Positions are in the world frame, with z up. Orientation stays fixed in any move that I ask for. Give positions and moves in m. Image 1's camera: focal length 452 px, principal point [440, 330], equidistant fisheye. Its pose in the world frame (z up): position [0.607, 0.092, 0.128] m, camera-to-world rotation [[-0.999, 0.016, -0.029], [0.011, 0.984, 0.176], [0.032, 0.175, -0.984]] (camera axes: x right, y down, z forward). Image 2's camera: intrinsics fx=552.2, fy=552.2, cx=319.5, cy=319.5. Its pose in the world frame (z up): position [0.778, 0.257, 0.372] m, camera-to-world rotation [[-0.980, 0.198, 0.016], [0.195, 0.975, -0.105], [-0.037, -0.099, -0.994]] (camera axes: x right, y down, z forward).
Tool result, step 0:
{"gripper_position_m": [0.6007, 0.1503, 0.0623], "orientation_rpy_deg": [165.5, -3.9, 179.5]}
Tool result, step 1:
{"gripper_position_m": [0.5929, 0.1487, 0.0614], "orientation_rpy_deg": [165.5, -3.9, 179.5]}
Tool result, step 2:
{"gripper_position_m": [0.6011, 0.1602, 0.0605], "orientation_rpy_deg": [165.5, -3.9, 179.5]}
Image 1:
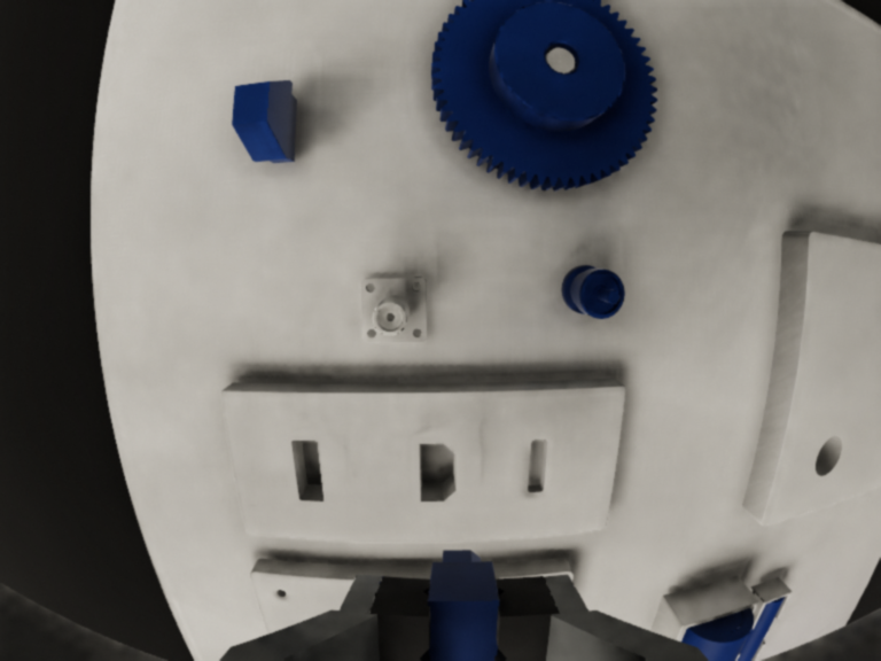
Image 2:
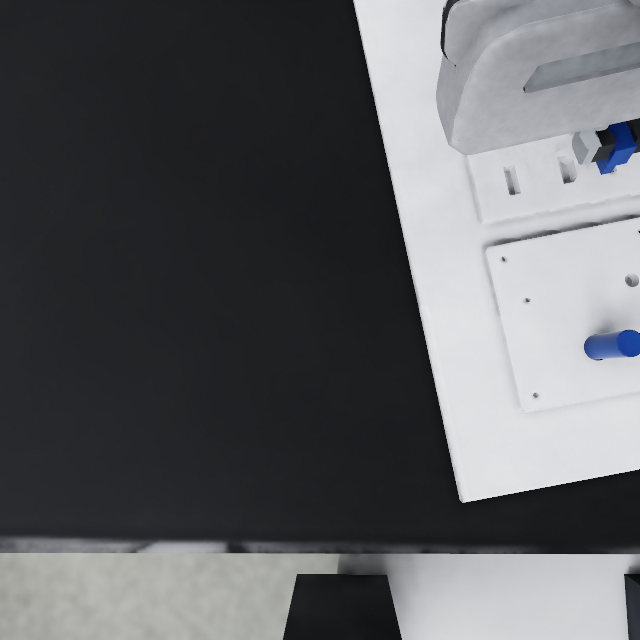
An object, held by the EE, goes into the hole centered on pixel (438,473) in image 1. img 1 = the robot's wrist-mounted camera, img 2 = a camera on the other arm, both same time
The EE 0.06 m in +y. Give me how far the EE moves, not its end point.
[0.0000, 0.0600, 0.0000]
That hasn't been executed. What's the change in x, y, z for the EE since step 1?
[0.0082, 0.0115, -0.0009]
